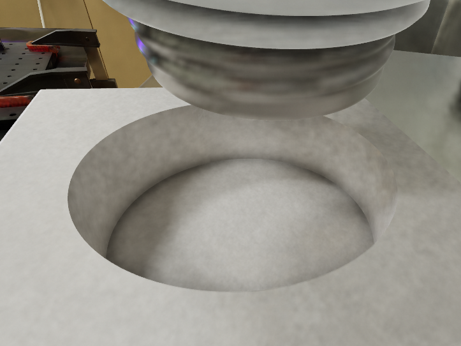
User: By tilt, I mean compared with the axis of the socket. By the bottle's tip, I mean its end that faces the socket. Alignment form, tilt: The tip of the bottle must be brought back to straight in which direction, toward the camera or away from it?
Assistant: The tip must be brought back 10° toward the camera.
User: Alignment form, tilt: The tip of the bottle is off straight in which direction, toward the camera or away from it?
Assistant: The tip is off straight by 10° away from the camera.
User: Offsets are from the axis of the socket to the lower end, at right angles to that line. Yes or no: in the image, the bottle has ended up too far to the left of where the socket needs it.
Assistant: No
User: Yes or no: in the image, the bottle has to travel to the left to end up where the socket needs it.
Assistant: Yes
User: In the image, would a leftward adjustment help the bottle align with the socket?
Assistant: Yes
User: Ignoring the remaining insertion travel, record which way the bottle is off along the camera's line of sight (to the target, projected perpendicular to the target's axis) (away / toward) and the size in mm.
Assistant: Away, 15.6 mm
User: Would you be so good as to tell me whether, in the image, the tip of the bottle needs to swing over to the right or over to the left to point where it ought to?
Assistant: It needs to swing 2° over to the left.
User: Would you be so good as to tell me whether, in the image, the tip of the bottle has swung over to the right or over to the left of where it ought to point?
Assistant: It has swung 2° over to the right.
